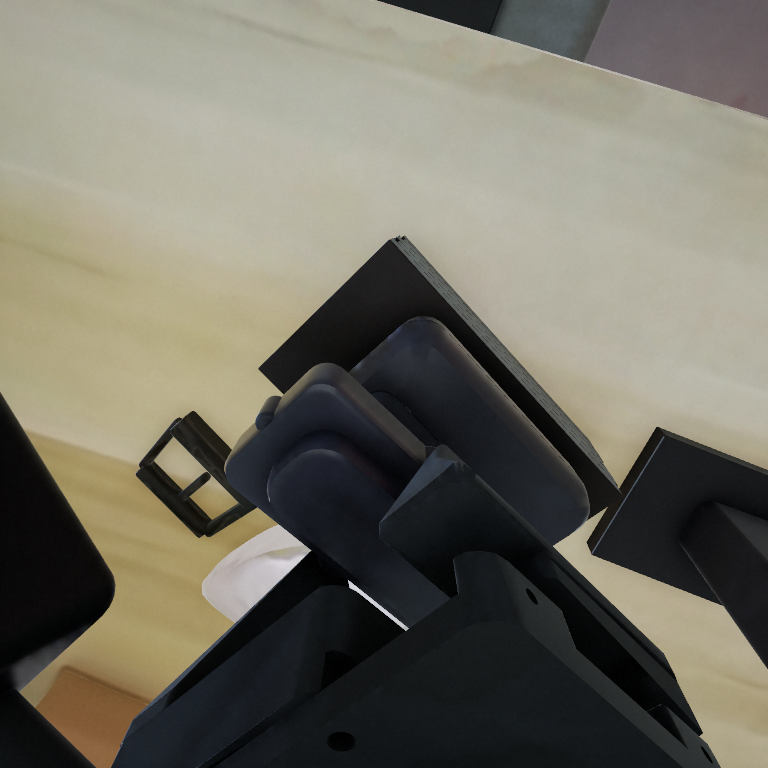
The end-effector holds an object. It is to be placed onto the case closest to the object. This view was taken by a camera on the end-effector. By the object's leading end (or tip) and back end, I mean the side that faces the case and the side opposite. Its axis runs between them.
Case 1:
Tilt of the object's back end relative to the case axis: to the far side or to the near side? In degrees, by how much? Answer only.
far side, 3°

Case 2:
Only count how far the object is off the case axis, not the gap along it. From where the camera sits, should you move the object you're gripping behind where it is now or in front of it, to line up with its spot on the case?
Behind

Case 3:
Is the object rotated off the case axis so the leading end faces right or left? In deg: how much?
left, 6°
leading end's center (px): [385, 500]
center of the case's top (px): [441, 486]
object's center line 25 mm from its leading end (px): [384, 547]
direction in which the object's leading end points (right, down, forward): [0.01, -0.37, 0.93]
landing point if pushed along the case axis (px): [394, 456]
